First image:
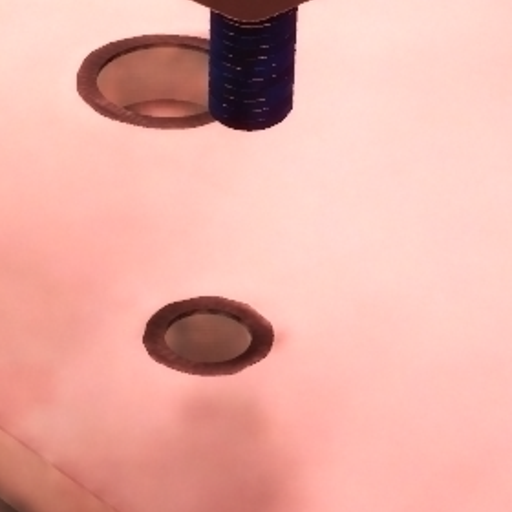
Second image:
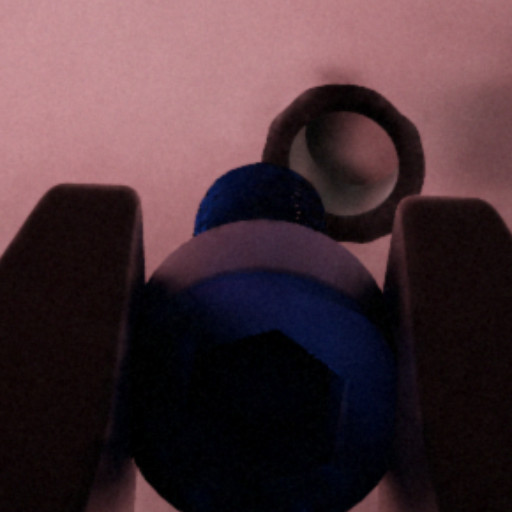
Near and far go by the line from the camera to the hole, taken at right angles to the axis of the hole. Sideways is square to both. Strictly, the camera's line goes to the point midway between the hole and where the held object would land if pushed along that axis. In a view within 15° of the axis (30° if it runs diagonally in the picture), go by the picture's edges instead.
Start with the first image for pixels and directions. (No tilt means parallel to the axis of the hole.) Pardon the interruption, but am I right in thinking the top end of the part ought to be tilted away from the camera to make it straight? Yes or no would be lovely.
Yes
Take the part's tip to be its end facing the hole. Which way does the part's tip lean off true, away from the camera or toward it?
Away
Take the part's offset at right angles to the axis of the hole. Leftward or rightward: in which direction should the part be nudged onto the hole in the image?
Leftward
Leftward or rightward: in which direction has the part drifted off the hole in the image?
Rightward
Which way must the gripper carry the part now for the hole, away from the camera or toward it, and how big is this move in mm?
Toward the camera, 2 mm.
